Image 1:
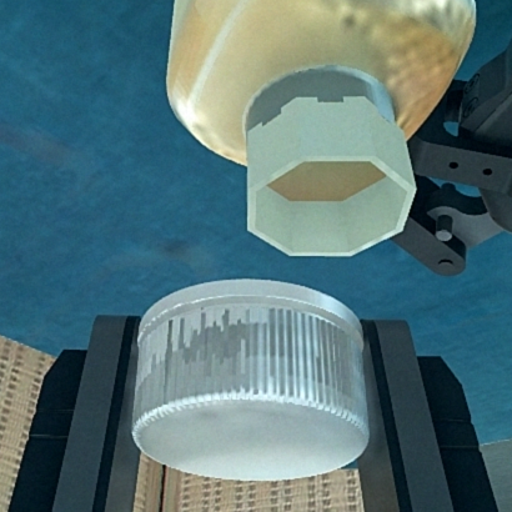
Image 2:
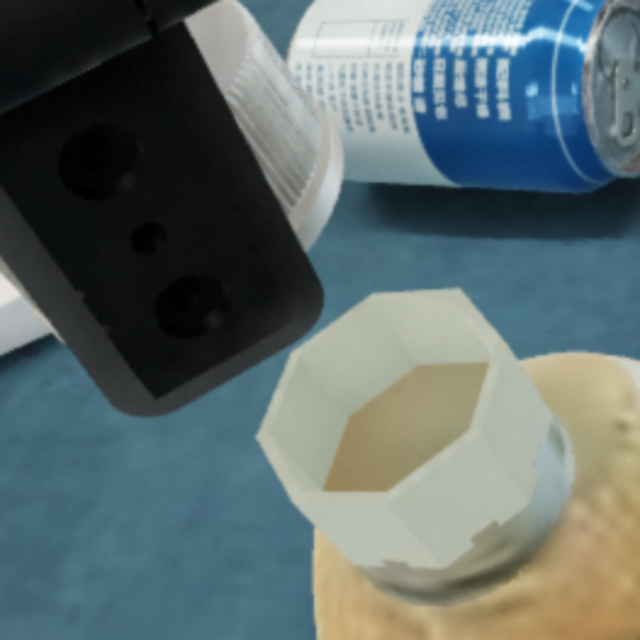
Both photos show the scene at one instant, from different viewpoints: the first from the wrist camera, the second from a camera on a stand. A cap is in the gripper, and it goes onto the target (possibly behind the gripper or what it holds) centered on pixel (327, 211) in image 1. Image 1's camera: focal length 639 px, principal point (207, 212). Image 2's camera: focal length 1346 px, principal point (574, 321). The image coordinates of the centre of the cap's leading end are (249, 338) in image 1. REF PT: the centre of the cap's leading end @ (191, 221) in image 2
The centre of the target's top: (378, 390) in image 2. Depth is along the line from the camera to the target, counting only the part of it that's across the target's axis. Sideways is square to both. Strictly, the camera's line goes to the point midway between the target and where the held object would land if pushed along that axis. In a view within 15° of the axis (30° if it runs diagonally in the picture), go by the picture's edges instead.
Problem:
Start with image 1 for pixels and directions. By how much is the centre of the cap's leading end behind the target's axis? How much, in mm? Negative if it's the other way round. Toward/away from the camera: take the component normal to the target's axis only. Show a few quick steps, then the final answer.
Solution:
Image 1: leading end at (249, 338), target at (327, 211)
Image 2: leading end at (191, 221), target at (378, 390)
Let g be the gap along the axis, d the offset away from image 1's camera, and s the offset to the right in image 1
s ≈ -14.5 mm
In image 1 it looks 19.8 mm out along the axis: 0.79 g + 0.61 d + 0.05 s = 19.8
In image 2 it looks -4.1 mm across the axis (right is positive): -1.0 d + 0.04 s = -4.1
Solving: g = 23.3 mm, d = 3.5 mm
Answer: +3.5
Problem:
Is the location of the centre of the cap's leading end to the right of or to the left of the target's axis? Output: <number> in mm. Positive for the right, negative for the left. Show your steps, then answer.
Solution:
Leading end at (249, 338), target at (327, 211)
Gap along the axis ≈ 23.2 mm
Pushed straight on, it lands at (248, 226)
Its miss has a component of 79.0 px to the left
Scale that way ≈ 5.44 px/mm
Offset = 79.0 / 5.44 = 14.5 mm
Answer: -14.5
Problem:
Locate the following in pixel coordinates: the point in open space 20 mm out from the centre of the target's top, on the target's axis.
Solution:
(336, 308)
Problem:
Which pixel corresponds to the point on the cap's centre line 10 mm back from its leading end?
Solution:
(249, 396)
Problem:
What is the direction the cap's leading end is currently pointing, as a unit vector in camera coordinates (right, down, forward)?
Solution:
[0.04, -0.78, 0.63]
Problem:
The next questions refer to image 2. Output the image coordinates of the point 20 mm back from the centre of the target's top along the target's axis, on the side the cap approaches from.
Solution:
(289, 280)
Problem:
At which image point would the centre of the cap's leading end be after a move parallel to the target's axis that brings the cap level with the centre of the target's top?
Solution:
(299, 348)
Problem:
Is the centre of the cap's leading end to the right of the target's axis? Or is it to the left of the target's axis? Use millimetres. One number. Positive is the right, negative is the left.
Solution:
-3.9
